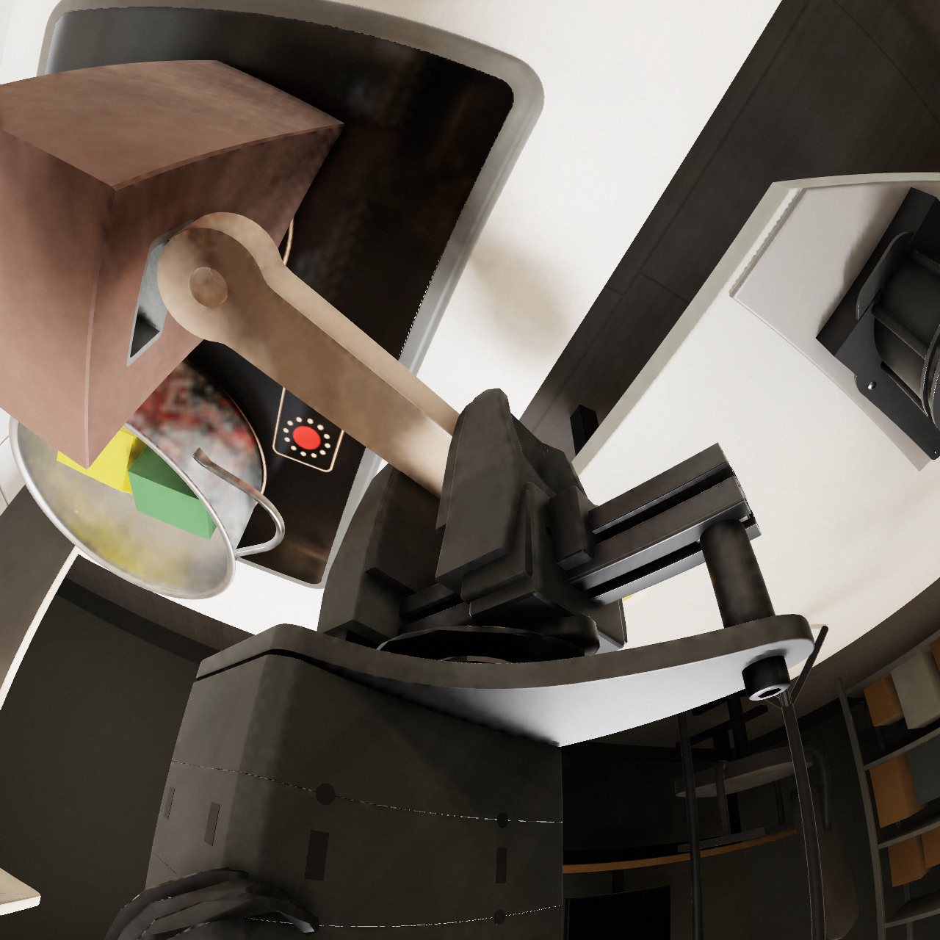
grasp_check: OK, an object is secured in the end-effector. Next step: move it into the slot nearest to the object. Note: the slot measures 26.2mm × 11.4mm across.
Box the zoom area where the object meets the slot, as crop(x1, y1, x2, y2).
crop(60, 20, 550, 510)
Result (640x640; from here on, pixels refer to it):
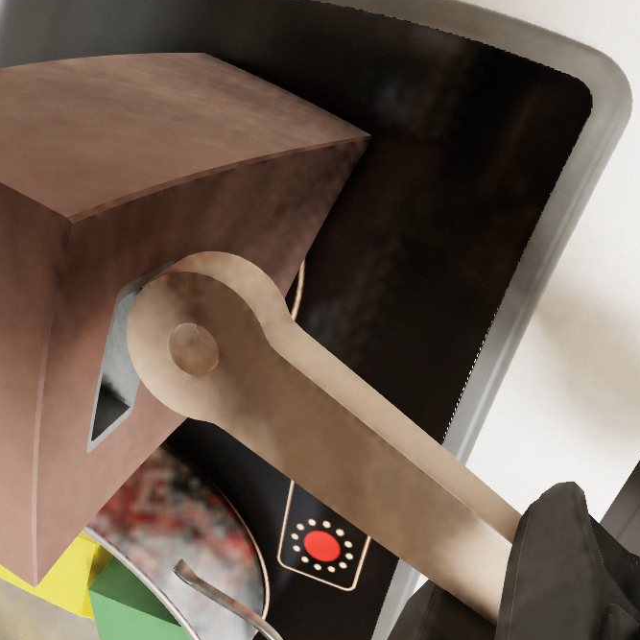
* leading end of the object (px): (147, 290)
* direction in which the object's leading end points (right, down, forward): [-0.68, -0.53, -0.51]
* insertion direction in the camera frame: [-0.80, -0.48, -0.35]

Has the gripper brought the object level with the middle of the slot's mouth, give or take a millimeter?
yes
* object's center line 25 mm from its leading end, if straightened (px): (292, 376)
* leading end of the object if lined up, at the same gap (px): (127, 361)
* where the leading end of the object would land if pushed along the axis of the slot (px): (144, 289)

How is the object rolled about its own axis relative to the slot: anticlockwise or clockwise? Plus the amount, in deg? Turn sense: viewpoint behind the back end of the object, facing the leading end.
anticlockwise, 1°

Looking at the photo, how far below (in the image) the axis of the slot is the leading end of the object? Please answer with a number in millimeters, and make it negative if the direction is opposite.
-9.9

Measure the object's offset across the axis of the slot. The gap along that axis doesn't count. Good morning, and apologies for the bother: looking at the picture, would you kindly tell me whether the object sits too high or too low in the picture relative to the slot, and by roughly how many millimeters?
Too high, by 9.9 mm

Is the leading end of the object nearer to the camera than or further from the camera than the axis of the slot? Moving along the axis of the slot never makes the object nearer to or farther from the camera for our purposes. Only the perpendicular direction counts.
nearer

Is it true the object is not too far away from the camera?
Yes

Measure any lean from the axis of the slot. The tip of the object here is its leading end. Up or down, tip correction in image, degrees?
Down 6°

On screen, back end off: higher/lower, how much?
Lower, 6°

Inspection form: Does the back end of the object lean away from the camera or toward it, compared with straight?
The back end leans 10° away from the camera.

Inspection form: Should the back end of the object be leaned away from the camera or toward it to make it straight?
The back end should be leaned 10° toward the camera.

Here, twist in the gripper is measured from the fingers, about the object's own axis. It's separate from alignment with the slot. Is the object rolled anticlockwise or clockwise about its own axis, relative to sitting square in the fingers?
anticlockwise
